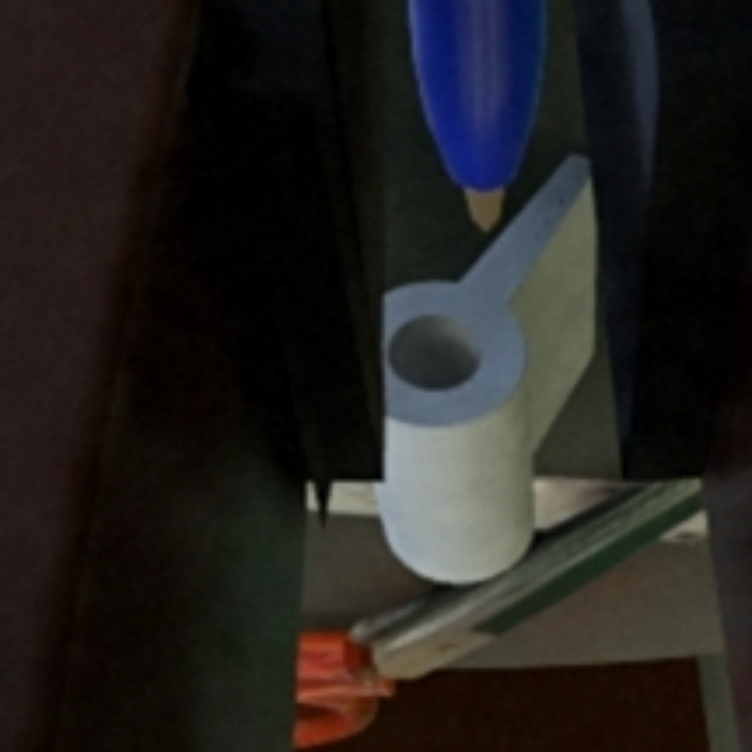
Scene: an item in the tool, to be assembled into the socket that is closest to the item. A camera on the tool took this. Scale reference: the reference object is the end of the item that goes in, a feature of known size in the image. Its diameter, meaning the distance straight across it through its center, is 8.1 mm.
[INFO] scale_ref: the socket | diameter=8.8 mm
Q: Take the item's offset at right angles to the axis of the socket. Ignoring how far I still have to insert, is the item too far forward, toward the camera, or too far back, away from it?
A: It's too far forward.
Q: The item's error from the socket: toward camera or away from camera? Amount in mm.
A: Toward camera, 9 mm.
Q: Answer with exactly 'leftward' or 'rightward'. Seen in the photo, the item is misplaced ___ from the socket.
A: rightward
